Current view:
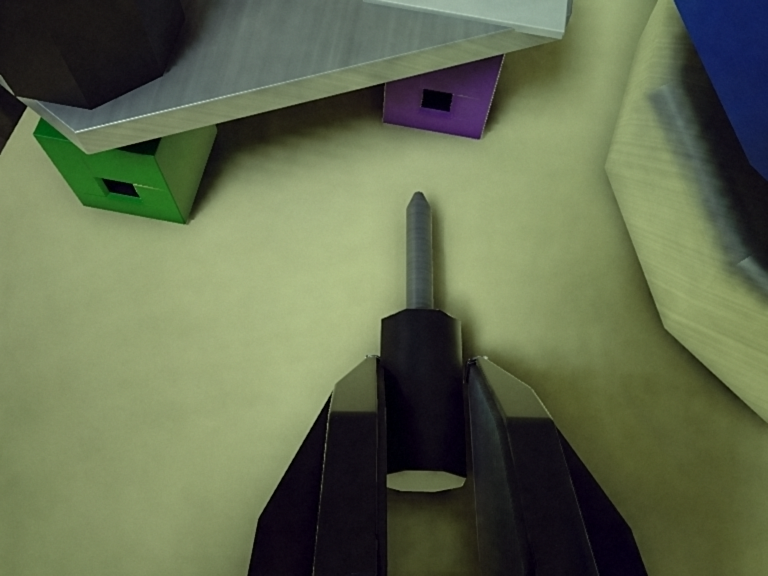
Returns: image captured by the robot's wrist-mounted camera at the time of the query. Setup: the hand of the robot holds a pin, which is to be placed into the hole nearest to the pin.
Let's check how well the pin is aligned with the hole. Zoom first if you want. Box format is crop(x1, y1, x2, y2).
crop(240, 0, 610, 370)
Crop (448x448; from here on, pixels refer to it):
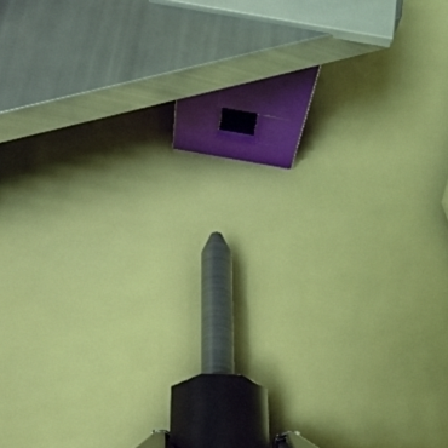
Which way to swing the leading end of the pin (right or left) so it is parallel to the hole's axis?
right
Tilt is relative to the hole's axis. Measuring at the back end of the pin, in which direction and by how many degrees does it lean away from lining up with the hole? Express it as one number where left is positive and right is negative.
-9.5°
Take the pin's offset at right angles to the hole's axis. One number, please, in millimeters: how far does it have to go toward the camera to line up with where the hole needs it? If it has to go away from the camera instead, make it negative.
+2.4 mm
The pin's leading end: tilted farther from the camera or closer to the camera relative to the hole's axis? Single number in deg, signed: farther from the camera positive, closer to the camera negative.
5.8
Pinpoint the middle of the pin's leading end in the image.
[216, 233]
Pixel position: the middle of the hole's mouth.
[237, 124]
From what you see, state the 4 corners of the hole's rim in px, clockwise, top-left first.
[221, 109], [257, 115], [253, 138], [218, 132]
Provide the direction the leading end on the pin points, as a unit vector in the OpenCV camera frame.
[0.02, -0.88, 0.48]
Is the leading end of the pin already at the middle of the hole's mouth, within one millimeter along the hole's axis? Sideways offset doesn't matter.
no
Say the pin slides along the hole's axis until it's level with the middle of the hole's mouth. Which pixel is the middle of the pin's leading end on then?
[236, 132]
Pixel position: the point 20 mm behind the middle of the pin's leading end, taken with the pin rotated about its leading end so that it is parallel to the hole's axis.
[194, 342]
